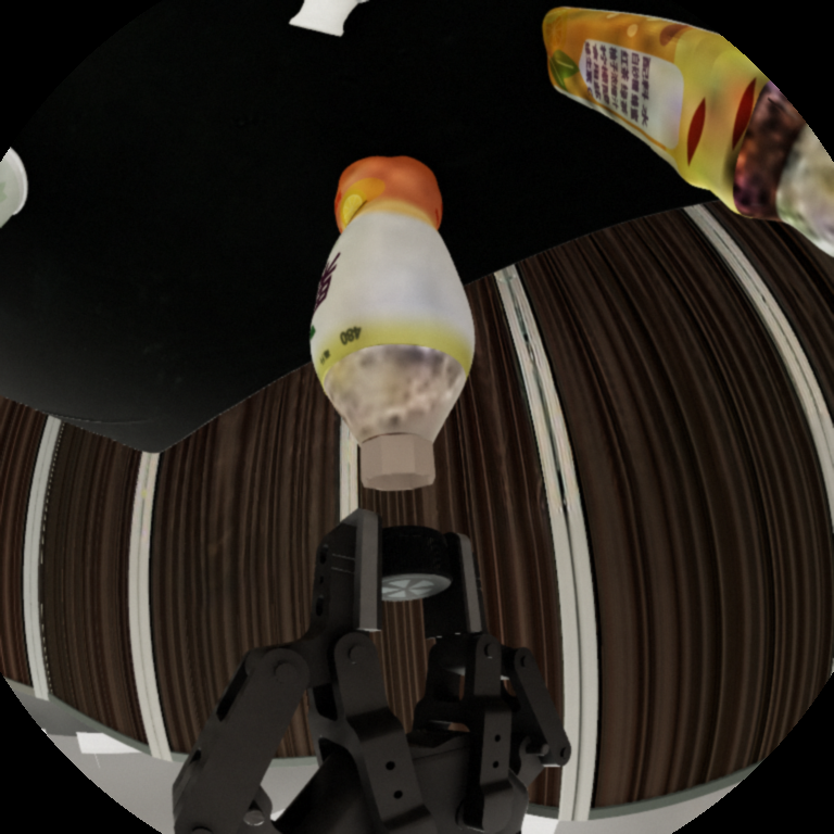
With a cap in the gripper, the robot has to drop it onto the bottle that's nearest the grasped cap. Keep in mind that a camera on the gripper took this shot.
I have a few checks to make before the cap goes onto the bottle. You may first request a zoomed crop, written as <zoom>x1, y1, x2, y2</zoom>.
<zoom>280, 450, 490, 660</zoom>
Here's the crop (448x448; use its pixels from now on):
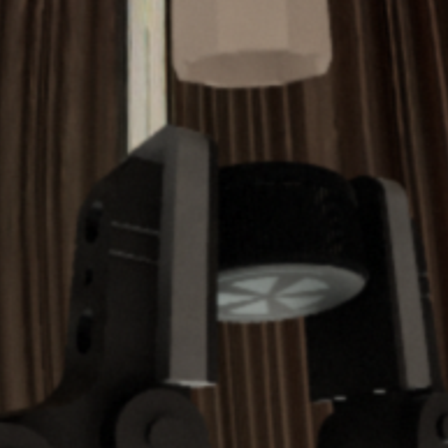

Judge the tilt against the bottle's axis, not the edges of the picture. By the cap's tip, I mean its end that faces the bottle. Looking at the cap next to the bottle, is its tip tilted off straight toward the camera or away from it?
Its tip is tilted off away from the camera.

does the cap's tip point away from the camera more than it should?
yes

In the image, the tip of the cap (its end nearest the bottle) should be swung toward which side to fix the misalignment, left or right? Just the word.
right

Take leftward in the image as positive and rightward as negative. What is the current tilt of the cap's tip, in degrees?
2°

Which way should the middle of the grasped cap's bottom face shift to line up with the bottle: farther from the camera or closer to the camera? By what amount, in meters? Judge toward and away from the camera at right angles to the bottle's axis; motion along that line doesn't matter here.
0.0103 m closer

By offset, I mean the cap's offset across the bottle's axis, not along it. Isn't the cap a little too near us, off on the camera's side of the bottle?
No

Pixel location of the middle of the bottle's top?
(252, 70)

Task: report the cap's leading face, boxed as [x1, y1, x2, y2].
[162, 160, 353, 242]

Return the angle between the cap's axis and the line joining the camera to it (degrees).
65

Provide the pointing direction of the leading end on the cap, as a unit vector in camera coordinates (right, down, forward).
[-0.12, -0.68, 0.73]

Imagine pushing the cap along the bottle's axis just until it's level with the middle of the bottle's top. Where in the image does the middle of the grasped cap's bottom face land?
(250, 84)

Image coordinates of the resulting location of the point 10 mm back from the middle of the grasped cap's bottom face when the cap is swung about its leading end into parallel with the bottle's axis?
(262, 265)
